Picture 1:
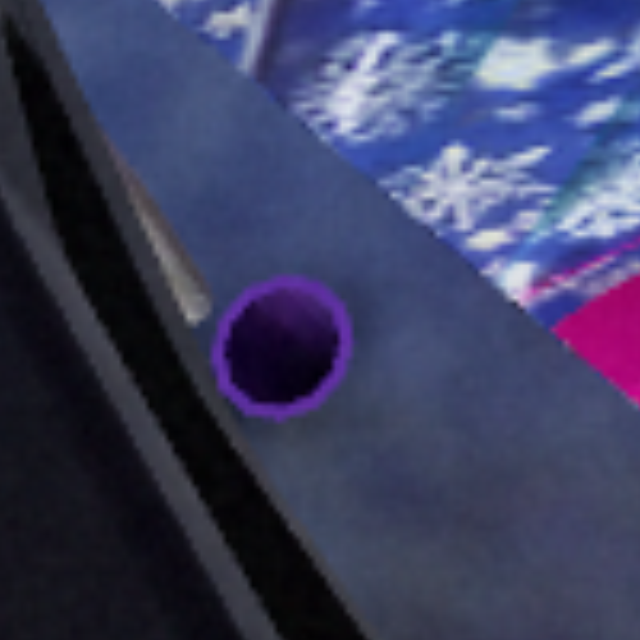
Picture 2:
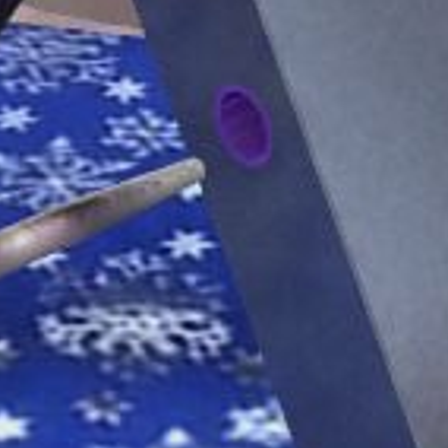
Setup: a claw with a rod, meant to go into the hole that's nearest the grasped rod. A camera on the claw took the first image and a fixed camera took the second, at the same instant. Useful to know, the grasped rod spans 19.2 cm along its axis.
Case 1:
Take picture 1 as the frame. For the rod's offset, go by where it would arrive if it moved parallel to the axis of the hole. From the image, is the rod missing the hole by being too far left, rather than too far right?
Yes

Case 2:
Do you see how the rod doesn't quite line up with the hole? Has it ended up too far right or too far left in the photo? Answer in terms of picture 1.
It's ended up too far left.

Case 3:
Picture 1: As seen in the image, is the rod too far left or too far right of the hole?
Too far left
